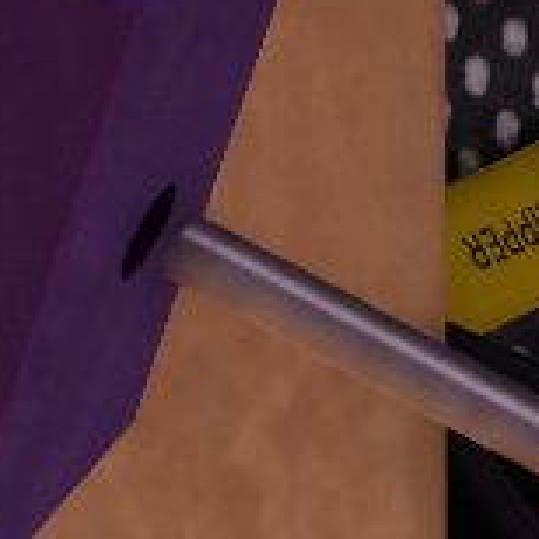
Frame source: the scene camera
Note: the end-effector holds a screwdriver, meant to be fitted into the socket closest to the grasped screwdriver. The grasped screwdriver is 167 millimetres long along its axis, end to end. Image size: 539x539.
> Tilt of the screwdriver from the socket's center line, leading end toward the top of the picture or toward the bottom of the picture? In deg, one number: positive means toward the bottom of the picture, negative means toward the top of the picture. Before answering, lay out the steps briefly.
Leading end at (171, 239)
20 mm back along its center line: (433, 377)
If it were straight, that would be at (433, 380)
The difference has a component of 2.6 px toward the top of the picture
At about 15.2 px/mm, that's 2.6 / 15.2 = 0.2 mm
Its back end leans asin(0.2 / 20) = 1° that way, so its leading end points toward the bottom of the picture
Answer: 1
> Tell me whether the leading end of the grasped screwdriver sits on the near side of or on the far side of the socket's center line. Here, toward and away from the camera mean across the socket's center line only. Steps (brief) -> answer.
Leading end at (171, 239), socket at (148, 231)
Gap along the axis ≈ 3.0 mm
Pushed straight in, it lands at (132, 218)
Its miss has a component of 20.9 px to the near side
Scale that way ≈ 3.07 px/mm
Offset = 20.9 / 3.07 = 6.8 mm
Answer: near side
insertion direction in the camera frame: [-0.86, -0.46, 0.22]
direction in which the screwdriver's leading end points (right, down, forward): [-0.86, -0.45, 0.24]
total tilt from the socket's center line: 2°
